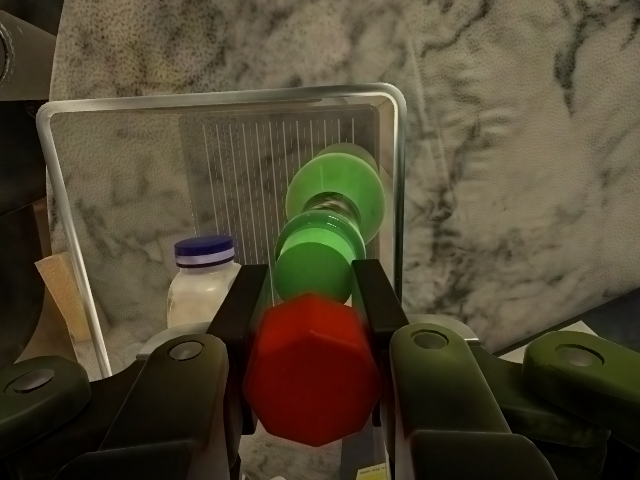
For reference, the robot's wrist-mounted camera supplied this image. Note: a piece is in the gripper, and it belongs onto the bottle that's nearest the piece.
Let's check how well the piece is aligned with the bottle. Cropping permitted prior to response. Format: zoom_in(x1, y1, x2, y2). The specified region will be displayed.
zoom_in(190, 190, 430, 430)
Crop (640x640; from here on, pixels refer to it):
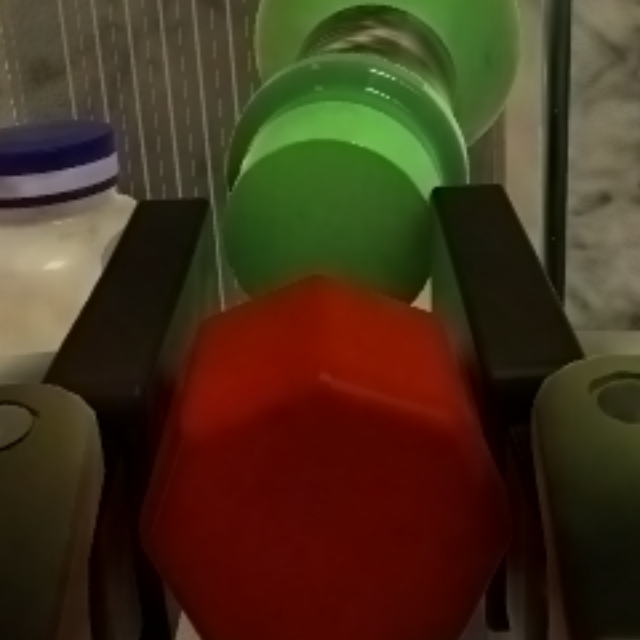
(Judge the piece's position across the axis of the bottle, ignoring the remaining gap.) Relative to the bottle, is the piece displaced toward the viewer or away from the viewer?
Away from the viewer
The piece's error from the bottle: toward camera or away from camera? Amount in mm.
Away from camera, 1.5 mm.
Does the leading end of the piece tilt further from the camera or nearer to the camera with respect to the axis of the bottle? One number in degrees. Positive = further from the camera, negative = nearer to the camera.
2
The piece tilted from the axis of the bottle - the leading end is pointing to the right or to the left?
Left
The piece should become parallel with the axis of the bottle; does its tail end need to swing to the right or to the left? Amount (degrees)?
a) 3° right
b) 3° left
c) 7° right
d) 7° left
d
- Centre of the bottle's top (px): (327, 240)
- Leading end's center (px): (325, 423)
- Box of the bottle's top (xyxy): [221, 137, 435, 337]
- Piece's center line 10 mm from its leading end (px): (326, 510)
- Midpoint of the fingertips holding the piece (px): (327, 288)
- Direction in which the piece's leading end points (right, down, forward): [-0.02, -0.30, 0.95]
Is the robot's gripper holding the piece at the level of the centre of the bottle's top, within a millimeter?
No
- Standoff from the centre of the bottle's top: 28.2 mm
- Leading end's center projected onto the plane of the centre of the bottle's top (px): (360, 263)
